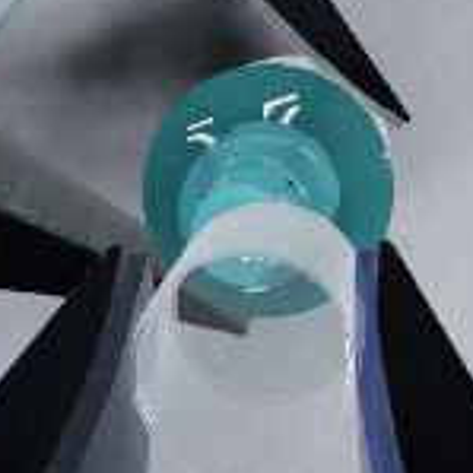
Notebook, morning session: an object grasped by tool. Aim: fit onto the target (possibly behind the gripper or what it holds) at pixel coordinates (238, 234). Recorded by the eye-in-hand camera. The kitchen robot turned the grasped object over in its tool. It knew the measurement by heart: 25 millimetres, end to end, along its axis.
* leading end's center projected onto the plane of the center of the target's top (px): [302, 221]
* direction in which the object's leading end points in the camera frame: [0.01, 0.05, 1.00]
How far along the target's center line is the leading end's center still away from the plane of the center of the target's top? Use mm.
Hard to tell from nearly end-on: roughly 46 to 65 mm. A look from the side would help.
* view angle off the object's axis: 13 degrees
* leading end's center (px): [269, 302]
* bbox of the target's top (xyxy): [188, 183, 288, 285]
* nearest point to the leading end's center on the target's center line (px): [180, 320]
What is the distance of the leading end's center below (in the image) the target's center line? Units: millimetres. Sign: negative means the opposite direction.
-1.9
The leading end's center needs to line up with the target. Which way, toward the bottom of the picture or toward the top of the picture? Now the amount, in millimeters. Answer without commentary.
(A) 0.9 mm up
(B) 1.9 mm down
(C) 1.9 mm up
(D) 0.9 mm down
B
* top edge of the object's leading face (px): [270, 201]
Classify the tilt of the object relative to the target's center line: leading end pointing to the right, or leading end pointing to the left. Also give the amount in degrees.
left, 1 degree
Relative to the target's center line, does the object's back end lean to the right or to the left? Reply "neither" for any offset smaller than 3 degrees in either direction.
neither
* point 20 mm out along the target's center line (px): [219, 262]
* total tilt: 1 degree
